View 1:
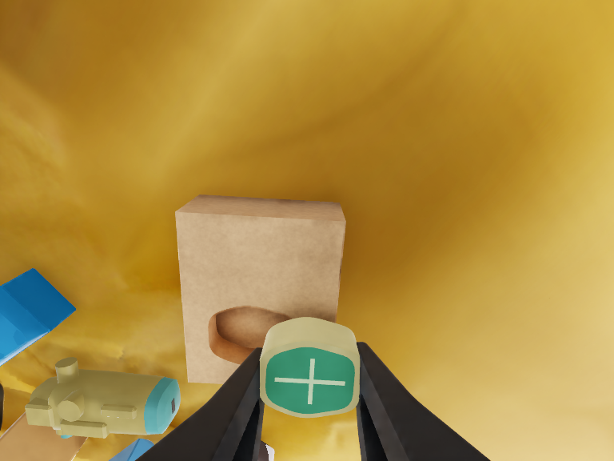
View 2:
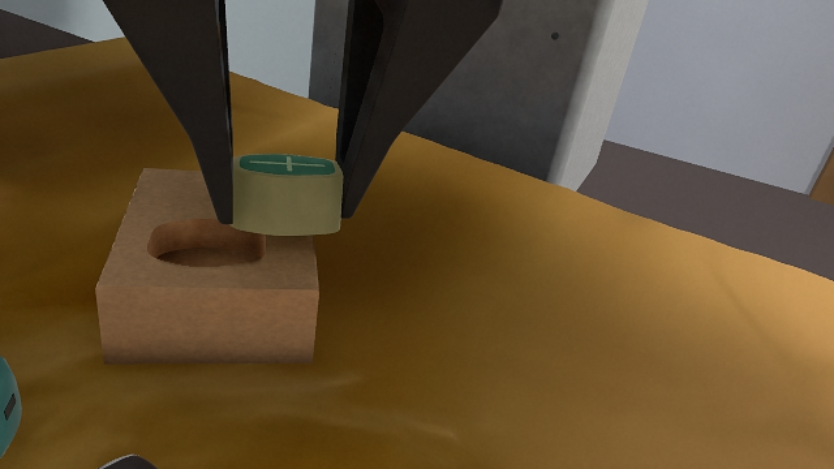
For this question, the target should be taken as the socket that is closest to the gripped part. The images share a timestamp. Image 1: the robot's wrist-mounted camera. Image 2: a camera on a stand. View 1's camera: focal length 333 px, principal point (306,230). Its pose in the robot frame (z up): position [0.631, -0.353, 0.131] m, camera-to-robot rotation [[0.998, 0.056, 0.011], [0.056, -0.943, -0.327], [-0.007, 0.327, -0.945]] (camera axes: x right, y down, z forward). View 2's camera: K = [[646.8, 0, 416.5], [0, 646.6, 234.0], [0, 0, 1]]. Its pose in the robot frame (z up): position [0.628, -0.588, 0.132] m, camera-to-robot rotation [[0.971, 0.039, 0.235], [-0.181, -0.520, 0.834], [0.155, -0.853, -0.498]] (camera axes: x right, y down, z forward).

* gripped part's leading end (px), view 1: (309,352)
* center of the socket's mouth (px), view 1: (251,337)
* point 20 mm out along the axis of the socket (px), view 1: (240,379)
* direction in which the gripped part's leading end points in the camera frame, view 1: [0.01, -0.15, 0.99]
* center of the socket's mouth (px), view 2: (208,241)
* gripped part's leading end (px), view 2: (285,220)
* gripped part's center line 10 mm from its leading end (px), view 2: (286,185)
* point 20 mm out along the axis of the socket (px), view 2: (208,176)
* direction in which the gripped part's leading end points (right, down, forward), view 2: [-0.11, 0.93, 0.34]
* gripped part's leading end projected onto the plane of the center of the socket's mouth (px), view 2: (283,242)
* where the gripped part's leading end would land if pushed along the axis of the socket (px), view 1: (309,338)

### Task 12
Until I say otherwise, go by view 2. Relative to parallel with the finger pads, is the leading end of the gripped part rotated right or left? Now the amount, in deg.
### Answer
0.8 deg left

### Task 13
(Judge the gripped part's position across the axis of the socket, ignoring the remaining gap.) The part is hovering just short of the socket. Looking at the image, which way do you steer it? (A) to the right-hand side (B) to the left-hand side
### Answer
B

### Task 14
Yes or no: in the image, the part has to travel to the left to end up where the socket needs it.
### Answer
Yes

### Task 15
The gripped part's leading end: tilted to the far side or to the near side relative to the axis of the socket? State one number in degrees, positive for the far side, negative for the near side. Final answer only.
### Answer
-10.2

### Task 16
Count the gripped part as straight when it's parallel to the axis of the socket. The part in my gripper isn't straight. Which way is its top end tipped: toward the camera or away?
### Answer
Away from the camera.
